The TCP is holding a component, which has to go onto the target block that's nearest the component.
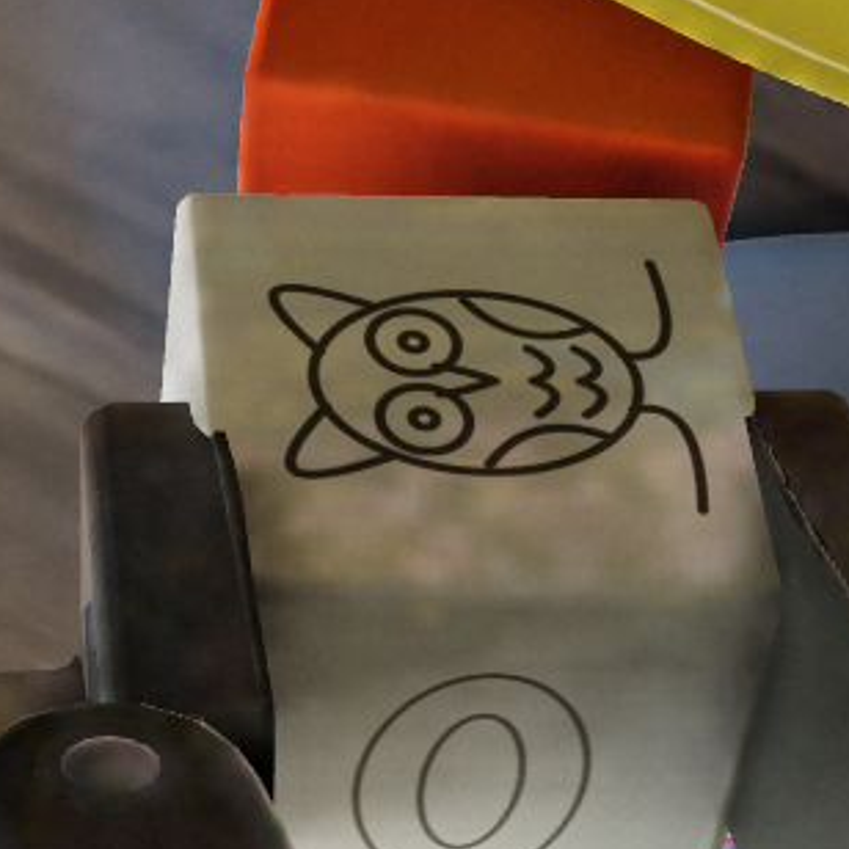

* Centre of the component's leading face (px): (414, 379)
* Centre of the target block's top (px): (467, 280)
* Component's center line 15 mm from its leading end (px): (441, 572)
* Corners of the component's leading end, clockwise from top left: (176, 184), (711, 191), (622, 550), (147, 548)
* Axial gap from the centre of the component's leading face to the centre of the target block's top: 8.0 mm
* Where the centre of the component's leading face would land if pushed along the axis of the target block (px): (431, 274)

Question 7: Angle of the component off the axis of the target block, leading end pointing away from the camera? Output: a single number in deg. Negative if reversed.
7.5

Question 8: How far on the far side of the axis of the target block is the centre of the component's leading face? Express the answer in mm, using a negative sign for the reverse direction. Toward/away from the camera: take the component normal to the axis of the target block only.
0.0

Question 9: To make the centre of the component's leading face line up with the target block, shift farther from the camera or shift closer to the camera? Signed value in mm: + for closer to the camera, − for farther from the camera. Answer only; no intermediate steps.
0.0

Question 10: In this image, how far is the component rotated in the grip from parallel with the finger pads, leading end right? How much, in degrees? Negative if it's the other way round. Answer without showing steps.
0.6

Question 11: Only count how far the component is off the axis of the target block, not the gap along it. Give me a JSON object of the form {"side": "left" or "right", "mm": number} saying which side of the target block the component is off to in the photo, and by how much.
{"side": "left", "mm": 2.2}

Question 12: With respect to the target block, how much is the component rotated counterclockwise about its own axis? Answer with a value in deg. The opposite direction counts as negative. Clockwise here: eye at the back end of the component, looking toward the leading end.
-1.5

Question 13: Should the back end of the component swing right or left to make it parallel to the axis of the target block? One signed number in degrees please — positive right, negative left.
-12.3

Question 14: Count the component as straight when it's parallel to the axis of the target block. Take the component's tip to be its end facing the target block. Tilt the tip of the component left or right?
Right

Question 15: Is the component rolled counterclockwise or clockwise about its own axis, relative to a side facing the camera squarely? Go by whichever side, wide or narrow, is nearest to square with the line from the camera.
Clockwise
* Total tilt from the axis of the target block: 14.4 deg
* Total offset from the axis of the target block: 2.2 mm
